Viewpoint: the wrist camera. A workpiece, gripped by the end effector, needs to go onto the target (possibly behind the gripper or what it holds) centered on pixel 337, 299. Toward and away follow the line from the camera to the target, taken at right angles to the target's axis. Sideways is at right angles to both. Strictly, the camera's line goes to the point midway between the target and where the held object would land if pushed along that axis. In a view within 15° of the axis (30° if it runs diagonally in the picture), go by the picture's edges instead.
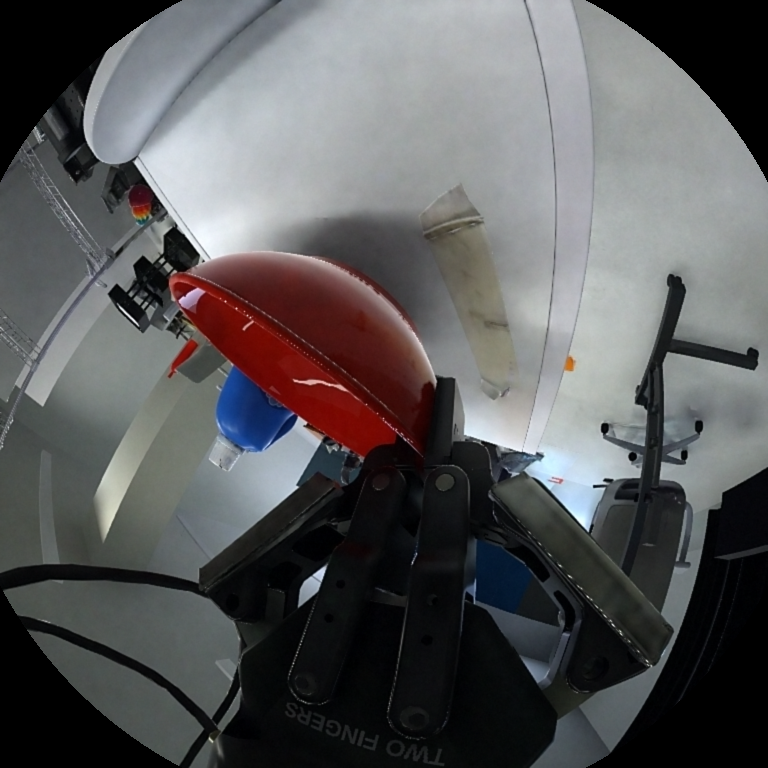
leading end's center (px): (351, 320)
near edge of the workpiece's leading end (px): (381, 285)
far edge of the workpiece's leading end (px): (333, 341)
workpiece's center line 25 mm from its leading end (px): (324, 355)
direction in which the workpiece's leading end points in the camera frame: [0.52, -0.79, 0.32]
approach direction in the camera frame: [0.45, -0.81, 0.39]
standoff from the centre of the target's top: 14 mm
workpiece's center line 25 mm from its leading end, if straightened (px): (326, 355)
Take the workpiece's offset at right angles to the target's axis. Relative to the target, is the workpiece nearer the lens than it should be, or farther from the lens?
Nearer
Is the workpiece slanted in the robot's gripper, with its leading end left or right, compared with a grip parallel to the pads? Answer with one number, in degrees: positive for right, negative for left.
25
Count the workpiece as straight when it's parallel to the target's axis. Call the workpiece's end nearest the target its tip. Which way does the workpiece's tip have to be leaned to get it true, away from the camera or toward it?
Away
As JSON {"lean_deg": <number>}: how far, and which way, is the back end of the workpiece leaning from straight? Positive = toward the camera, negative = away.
{"lean_deg": -5}
